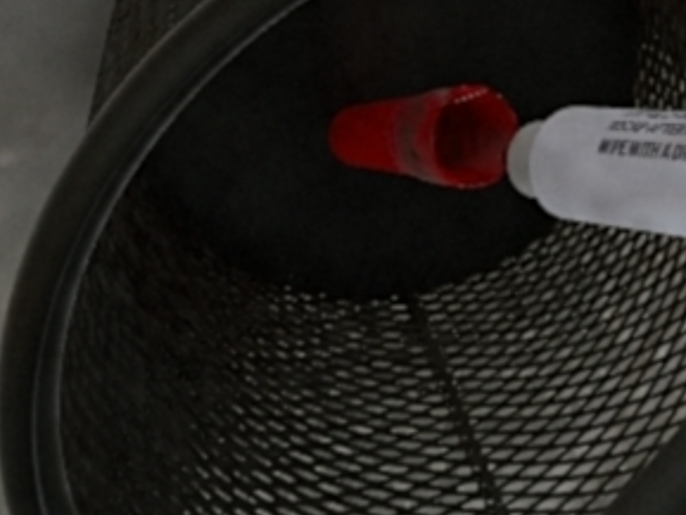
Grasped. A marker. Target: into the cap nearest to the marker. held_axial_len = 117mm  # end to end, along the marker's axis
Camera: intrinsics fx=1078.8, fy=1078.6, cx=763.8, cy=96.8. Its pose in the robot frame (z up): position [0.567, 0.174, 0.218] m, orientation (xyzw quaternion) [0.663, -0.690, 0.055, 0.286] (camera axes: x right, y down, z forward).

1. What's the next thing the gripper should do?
Swing the marker's rear end 2° toward the top of the picture, pivoting on its leading end. Move the marker 2.5 mm toward the top of the picture. Then guide it straight in.

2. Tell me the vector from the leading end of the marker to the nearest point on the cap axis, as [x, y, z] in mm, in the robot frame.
[2.2, -0.6, -0.9]

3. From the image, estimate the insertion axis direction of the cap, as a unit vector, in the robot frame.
[-0.26, 0.35, -0.90]

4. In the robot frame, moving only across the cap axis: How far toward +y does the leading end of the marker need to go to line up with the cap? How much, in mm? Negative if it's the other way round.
-0.6

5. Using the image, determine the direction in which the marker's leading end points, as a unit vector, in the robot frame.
[-0.22, 0.37, -0.90]

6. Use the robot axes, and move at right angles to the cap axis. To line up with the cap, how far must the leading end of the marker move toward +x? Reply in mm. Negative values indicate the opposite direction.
2.2

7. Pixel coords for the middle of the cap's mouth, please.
[475, 136]

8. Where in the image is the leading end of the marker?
[501, 155]

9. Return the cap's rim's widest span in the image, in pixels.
92 px

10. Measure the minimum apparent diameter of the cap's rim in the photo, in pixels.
79 px

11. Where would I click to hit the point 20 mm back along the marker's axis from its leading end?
[600, 165]

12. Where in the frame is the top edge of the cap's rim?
[477, 90]

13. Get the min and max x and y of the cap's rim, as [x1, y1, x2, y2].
[434, 91, 514, 182]

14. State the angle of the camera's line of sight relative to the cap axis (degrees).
33°

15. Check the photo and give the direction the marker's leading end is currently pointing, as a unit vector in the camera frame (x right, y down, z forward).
[-0.76, -0.02, 0.65]

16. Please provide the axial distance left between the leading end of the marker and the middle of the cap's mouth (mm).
6.7 mm

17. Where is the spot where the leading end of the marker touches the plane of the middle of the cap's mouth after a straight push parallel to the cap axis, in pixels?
[473, 154]
